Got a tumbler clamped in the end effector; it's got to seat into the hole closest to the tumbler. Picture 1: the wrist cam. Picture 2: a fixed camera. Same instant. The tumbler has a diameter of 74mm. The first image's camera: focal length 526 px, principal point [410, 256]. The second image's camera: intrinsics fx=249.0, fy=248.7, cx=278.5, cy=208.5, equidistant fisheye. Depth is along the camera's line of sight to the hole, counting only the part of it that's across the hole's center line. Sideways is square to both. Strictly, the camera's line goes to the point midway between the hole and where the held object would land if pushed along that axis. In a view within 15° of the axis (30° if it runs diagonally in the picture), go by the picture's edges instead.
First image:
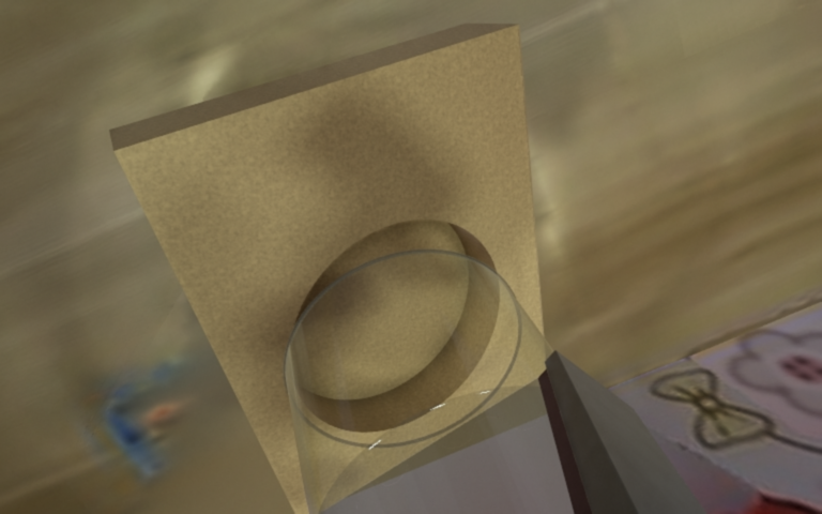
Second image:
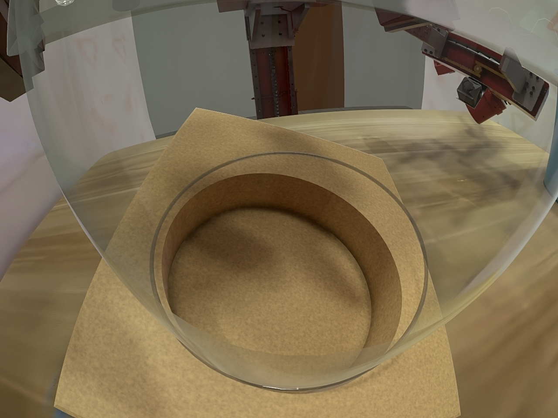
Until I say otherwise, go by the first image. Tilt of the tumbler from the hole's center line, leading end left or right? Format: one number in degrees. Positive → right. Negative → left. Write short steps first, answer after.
Leading end at [408, 357]
50 mm back along its center line: [468, 499]
If it were straight, that would be at [516, 470]
The difference has a component of 54.1 px left
At about 4.53 px/mm, that's 54.1 / 4.53 = 11.9 mm
Its tail end leans asin(11.9 / 50) = 14° that way, so its leading end points right
So: 14

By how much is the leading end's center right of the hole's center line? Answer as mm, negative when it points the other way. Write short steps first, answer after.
Leading end at [408, 357], hole at [405, 332]
Gap along the axis ≈ 10.2 mm
Pushed straight in, it lands at [392, 340]
Its miss has a component of 14.7 px left
Scale that way ≈ 3.16 px/mm
Offset = 14.7 / 3.16 = 4.7 mm
So: -4.7
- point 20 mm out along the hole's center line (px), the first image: [438, 365]
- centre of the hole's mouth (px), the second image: [297, 258]
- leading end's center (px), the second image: [293, 236]
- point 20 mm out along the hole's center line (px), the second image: [325, 213]
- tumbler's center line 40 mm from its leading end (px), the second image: [310, 74]
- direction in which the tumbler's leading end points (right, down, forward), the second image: [-0.03, 0.68, 0.73]
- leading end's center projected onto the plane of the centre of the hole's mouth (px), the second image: [281, 257]
